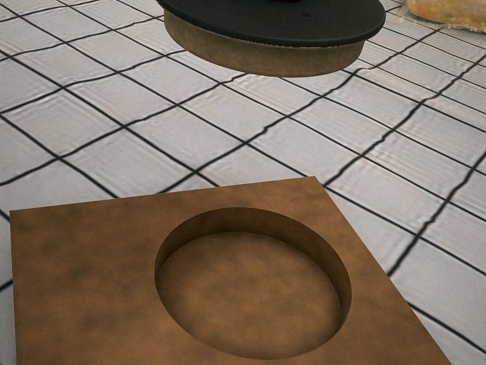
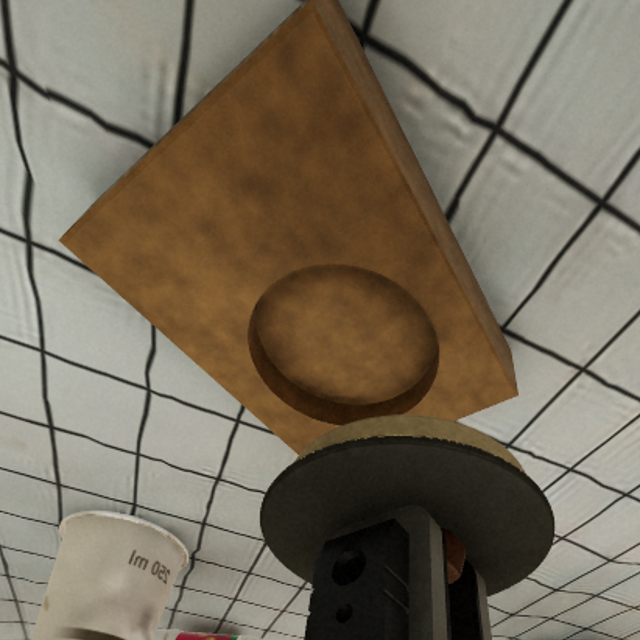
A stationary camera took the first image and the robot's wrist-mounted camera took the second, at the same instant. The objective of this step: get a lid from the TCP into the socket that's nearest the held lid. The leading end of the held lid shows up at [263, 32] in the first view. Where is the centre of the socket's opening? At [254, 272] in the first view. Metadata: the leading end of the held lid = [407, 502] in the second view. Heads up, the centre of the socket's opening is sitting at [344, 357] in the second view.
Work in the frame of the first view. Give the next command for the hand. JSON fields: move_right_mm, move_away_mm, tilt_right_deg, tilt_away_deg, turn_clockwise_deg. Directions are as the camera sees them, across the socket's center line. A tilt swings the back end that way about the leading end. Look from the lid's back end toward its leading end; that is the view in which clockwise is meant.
{"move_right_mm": 11.2, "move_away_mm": -22.7, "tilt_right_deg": 1, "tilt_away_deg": 1, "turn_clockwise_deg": 0}
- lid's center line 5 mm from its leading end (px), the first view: [266, 14]
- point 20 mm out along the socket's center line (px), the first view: [265, 225]
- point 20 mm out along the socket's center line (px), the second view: [337, 399]
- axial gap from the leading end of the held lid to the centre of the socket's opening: 67 mm
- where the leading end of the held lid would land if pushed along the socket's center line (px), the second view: [413, 325]
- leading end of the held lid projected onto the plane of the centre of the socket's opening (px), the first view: [230, 218]
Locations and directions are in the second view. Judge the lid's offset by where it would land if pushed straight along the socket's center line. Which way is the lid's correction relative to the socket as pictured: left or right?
Left
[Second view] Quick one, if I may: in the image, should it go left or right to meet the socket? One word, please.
left
